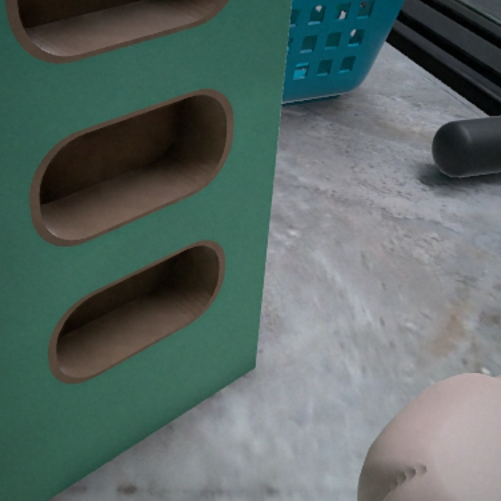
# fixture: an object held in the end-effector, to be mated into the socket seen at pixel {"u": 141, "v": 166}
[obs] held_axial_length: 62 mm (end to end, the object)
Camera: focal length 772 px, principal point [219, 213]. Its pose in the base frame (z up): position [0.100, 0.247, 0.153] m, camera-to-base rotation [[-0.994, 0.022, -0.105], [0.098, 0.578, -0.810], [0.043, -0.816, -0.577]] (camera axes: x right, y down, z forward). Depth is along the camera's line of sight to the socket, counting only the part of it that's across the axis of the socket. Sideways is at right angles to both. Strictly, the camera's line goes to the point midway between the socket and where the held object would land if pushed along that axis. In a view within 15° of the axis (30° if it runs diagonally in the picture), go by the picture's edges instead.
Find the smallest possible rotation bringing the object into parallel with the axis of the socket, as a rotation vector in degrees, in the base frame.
[-3, -2, -5]
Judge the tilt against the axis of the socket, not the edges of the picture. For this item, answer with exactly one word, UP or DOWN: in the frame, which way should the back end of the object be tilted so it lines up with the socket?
DOWN
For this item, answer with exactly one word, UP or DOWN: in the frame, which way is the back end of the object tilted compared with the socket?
UP
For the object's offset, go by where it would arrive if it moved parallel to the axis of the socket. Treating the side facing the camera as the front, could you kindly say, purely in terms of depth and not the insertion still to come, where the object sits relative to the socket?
Behind it
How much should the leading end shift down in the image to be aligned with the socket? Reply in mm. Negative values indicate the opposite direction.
-10.2
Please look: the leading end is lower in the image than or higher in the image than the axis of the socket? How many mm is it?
lower, 10.2 mm
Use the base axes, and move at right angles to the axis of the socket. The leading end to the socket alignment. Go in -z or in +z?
+z
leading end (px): [389, 431]
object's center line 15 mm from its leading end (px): [482, 489]
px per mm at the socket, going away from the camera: 3.8
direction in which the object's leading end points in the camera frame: [-0.73, -0.38, 0.57]
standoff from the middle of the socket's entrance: 61.2 mm
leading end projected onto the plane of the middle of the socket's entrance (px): [144, 236]
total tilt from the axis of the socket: 6.3°
